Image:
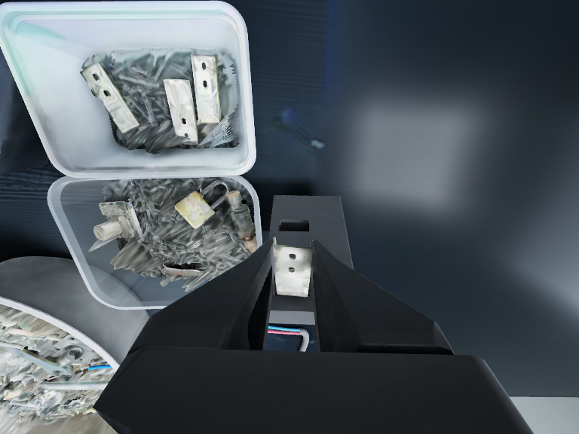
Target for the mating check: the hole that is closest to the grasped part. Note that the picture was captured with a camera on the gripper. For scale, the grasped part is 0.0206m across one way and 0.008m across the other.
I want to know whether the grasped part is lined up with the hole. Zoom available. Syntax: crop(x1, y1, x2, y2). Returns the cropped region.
crop(240, 220, 370, 350)
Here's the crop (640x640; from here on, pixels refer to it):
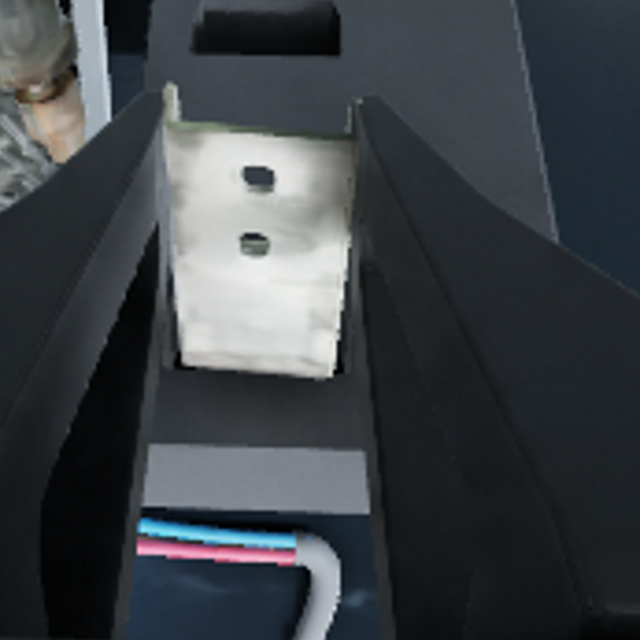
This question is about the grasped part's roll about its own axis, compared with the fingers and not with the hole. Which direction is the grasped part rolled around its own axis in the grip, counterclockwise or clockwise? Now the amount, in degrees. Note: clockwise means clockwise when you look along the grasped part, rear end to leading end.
clockwise, 4°
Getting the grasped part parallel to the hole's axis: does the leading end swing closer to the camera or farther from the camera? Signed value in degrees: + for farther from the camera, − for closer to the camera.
-1
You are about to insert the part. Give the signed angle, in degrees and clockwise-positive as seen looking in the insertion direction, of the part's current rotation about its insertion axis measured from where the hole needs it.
+4°
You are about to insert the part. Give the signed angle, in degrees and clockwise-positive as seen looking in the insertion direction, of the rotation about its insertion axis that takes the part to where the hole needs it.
-4°
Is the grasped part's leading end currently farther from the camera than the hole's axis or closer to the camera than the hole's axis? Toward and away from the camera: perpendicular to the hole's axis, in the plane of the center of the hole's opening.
closer
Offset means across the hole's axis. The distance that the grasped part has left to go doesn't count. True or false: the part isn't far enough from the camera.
True
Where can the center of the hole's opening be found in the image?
(258, 324)
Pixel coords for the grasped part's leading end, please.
(259, 345)
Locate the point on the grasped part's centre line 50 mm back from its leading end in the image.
(261, 132)
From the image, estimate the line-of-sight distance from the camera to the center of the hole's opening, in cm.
16.9 cm
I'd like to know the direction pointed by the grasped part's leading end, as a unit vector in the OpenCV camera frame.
[0.00, 0.68, 0.73]
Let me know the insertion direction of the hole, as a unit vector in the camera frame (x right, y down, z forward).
[0.01, 0.70, 0.71]
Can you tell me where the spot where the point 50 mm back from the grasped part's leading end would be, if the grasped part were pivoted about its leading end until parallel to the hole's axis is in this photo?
(260, 122)
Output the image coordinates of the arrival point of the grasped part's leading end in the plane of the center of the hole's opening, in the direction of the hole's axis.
(259, 355)
